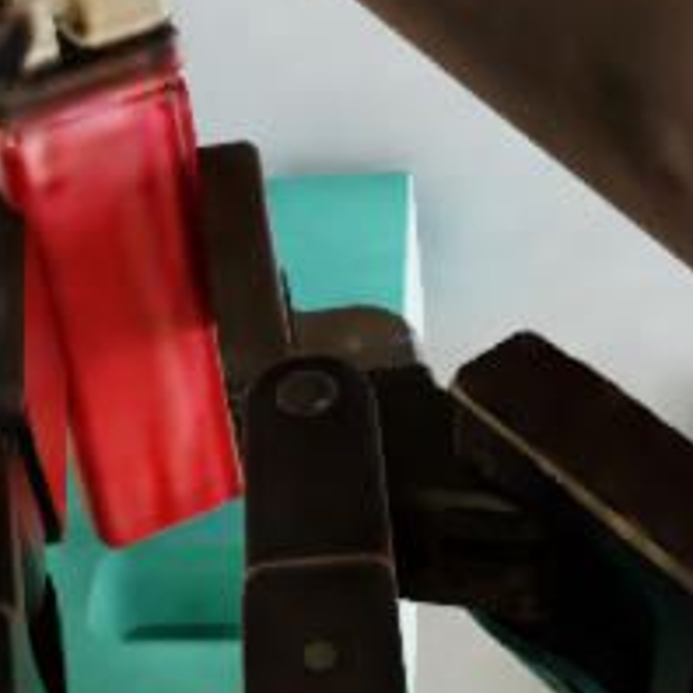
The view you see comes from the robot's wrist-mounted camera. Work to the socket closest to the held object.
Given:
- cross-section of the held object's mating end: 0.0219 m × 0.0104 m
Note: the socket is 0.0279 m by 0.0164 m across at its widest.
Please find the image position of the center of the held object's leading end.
(171, 510)

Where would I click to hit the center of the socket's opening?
(192, 592)

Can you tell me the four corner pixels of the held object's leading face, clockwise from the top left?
(84, 522), (228, 459), (258, 497), (110, 563)

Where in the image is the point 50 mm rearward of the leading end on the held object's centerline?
(85, 173)

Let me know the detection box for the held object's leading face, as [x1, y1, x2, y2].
[84, 459, 258, 563]

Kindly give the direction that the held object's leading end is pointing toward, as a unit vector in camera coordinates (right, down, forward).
[0.16, 0.80, 0.58]

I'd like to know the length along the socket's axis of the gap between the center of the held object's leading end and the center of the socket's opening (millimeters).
12 mm

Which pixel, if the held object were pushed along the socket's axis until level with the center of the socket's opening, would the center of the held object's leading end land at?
(185, 570)

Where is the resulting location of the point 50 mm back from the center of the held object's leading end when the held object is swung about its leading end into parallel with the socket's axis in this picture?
(92, 187)

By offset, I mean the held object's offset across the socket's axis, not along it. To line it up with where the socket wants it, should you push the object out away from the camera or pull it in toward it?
Pull in

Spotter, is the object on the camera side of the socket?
No

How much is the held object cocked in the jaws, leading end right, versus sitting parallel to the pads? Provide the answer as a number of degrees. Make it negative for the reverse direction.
1

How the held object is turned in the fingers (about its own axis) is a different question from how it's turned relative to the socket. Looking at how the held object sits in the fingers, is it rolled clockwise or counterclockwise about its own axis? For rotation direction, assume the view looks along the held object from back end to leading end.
counterclockwise

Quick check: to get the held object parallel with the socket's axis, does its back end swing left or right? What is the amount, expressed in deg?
0°

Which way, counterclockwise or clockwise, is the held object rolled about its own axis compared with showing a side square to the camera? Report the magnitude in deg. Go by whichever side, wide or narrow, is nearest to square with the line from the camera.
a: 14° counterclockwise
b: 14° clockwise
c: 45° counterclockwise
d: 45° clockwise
a

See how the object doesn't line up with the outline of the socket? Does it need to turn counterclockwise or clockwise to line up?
clockwise

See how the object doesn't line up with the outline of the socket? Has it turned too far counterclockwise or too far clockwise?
counterclockwise

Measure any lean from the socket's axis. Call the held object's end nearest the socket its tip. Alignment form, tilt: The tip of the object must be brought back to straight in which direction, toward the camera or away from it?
The tip must be brought back 4° away from the camera.

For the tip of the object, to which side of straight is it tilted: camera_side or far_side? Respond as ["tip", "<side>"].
["tip", "camera_side"]
